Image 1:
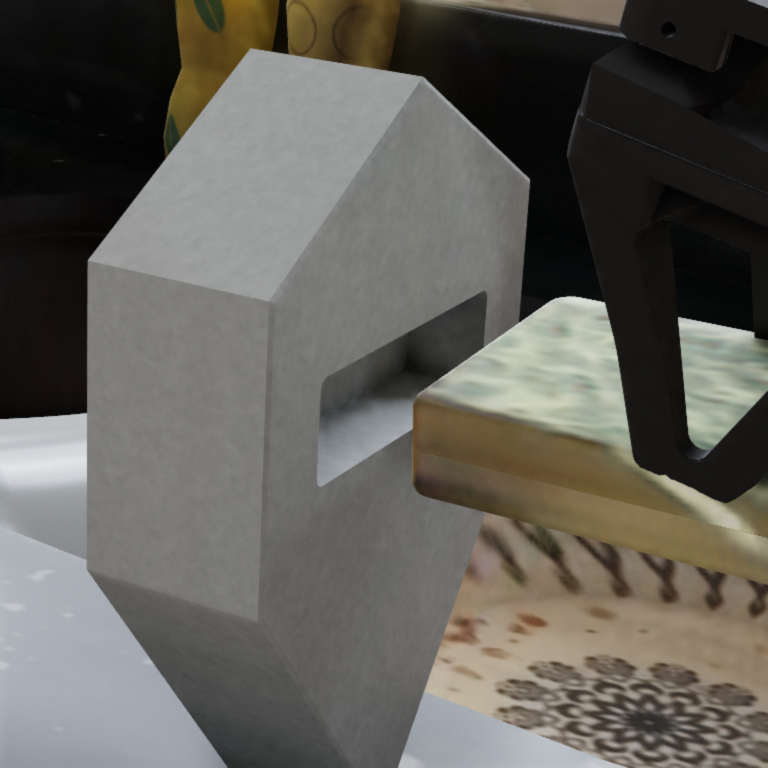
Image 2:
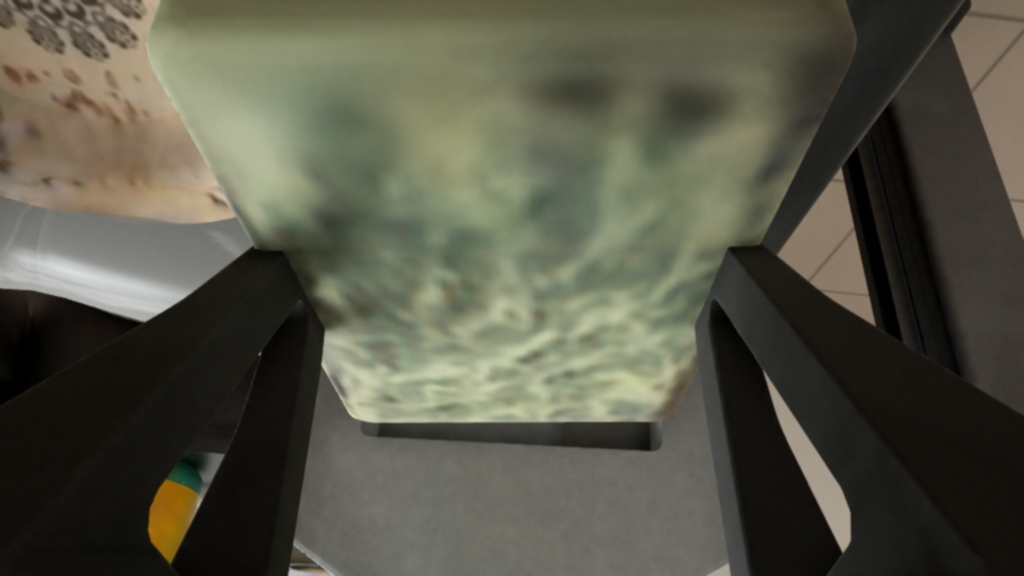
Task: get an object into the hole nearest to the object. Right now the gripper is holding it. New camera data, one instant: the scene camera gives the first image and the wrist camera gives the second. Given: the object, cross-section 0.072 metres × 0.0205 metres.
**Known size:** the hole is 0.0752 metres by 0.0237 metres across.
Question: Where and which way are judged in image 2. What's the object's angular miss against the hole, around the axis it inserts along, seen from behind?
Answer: 3 degrees counterclockwise
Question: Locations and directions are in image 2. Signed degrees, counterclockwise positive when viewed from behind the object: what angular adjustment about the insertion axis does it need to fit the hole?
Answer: -3
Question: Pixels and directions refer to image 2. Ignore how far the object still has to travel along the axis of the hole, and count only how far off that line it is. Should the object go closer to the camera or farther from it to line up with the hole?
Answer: Farther
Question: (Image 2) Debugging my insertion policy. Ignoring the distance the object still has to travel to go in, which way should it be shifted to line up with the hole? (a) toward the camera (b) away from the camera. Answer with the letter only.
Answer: b
